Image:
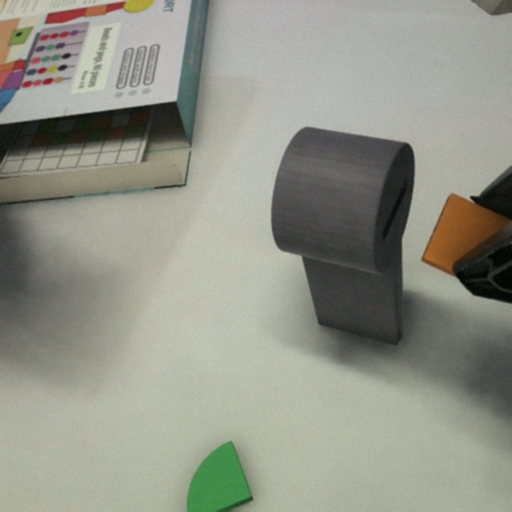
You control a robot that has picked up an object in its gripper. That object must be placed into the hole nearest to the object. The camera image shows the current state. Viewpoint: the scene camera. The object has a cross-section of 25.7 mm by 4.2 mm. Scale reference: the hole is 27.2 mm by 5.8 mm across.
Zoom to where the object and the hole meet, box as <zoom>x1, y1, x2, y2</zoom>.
<zoom>362, 160, 512, 310</zoom>
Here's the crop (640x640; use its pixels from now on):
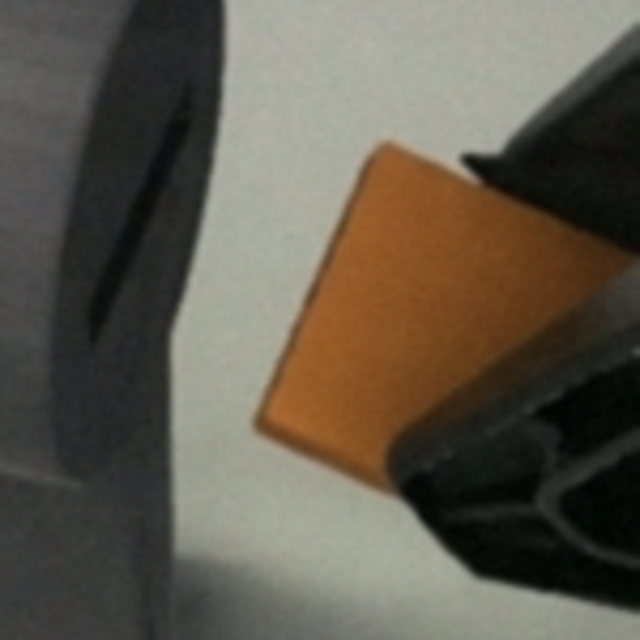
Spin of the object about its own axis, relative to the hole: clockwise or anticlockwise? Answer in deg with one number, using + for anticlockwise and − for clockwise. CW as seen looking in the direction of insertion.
17
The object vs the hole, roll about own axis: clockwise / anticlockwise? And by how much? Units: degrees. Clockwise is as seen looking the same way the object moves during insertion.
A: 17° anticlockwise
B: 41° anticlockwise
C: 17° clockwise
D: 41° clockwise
A
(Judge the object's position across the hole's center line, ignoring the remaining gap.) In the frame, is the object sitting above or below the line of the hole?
Below
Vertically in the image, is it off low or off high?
Low
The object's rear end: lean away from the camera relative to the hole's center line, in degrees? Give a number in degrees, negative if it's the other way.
18
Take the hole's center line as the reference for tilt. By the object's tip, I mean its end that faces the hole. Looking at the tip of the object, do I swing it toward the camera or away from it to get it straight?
Away
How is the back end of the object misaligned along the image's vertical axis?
Tilted down
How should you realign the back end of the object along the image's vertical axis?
Tilt it up
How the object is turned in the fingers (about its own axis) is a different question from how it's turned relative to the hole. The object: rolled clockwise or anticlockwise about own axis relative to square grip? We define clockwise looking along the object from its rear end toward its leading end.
Anticlockwise
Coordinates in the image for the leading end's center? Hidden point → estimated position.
[315, 283]
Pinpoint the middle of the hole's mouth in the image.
[142, 211]
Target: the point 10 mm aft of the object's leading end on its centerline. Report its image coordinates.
[432, 337]
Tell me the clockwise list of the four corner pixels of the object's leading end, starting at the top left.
[383, 136], [261, 417], [247, 431], [366, 154]
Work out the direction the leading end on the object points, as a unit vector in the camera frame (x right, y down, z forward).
[-0.90, -0.43, 0.07]
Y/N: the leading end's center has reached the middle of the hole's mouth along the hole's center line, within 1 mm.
No
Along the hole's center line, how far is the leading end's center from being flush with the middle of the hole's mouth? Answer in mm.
15.3 mm
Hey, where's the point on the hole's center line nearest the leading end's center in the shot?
[328, 248]
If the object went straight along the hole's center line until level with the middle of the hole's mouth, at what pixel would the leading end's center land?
[128, 245]
